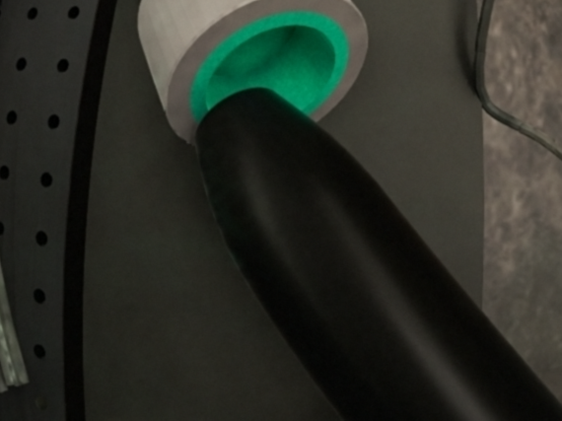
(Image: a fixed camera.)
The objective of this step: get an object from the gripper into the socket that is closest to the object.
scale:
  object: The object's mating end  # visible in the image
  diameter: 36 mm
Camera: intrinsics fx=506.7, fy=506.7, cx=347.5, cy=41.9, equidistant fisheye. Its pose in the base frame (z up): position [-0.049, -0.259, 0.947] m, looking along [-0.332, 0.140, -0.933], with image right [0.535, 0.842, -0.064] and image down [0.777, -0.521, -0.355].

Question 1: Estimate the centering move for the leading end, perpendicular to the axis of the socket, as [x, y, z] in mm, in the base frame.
[0.3, 13.4, -0.8]

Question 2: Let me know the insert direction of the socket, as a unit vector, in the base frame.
[-0.95, 0.00, -0.31]

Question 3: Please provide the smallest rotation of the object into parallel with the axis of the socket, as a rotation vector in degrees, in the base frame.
[1, -9, -4]

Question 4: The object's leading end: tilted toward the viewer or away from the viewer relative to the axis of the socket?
Toward

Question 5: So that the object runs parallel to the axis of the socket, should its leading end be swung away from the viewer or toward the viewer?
Away

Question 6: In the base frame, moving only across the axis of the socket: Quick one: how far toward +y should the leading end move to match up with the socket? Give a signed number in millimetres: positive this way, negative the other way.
13.4

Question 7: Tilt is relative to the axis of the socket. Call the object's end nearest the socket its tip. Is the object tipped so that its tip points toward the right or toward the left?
Its tip points toward the left.

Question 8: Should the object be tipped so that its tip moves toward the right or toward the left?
Its tip should move toward the right.
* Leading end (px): [234, 116]
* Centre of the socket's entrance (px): [272, 81]
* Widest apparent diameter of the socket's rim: 141 px
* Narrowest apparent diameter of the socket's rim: 89 px
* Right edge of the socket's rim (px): [334, 48]
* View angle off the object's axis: 61°
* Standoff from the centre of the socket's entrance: 4.0 mm
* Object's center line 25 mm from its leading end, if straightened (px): [273, 192]
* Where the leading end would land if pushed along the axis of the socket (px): [229, 106]
